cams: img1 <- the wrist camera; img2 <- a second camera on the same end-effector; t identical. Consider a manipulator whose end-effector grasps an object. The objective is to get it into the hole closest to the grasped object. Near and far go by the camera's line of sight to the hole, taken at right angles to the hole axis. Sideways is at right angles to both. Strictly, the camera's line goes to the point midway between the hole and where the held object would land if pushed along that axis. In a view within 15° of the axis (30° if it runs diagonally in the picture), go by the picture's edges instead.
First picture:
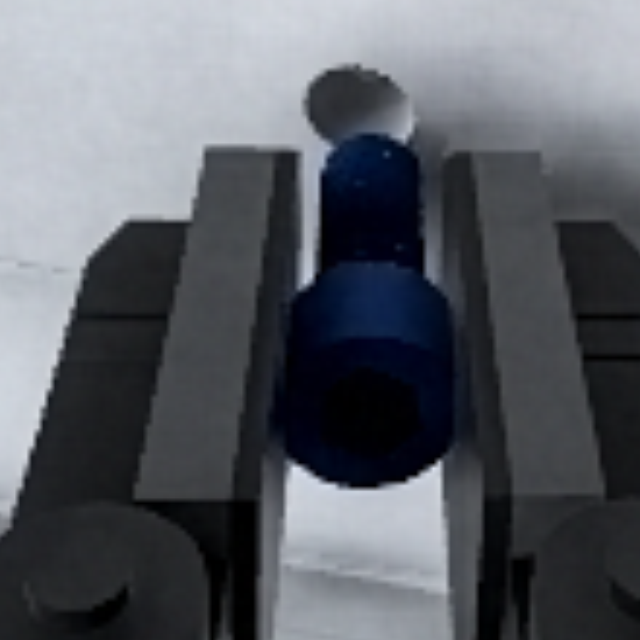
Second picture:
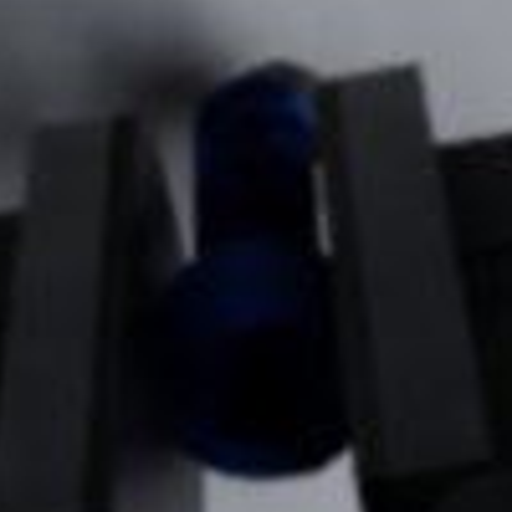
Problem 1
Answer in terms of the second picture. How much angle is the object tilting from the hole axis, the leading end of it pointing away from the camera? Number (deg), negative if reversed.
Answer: -5

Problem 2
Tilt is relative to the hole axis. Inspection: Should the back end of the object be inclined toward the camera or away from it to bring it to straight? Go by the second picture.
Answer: The back end should be inclined 5° toward the camera.

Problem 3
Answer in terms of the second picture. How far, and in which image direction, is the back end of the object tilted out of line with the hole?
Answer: 15° to the left

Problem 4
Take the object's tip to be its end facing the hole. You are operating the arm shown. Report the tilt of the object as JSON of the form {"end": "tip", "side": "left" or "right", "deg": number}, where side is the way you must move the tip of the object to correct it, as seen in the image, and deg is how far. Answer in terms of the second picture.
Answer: {"end": "tip", "side": "left", "deg": 15}

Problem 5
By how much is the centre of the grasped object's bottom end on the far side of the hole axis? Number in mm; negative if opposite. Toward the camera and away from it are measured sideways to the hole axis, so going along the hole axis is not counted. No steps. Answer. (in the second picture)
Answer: -2.9

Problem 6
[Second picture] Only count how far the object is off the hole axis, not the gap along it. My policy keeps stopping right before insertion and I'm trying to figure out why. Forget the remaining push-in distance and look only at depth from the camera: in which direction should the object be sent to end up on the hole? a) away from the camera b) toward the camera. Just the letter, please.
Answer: a
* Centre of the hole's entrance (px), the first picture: [359, 112]
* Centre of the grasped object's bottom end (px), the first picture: [371, 173]
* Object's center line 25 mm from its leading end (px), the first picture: [369, 381]
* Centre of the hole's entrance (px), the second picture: [274, 123]
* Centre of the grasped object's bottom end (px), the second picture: [252, 124]
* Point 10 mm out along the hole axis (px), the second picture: [308, 183]
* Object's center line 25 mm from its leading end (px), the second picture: [262, 368]
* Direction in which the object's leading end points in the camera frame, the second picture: [0.02, -0.60, 0.80]
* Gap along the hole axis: 4.2 mm
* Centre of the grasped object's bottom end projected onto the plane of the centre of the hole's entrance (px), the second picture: [239, 100]
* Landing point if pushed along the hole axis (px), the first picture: [383, 139]

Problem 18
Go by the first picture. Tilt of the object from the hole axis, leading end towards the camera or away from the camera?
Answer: Away

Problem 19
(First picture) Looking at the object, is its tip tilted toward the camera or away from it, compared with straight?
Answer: away
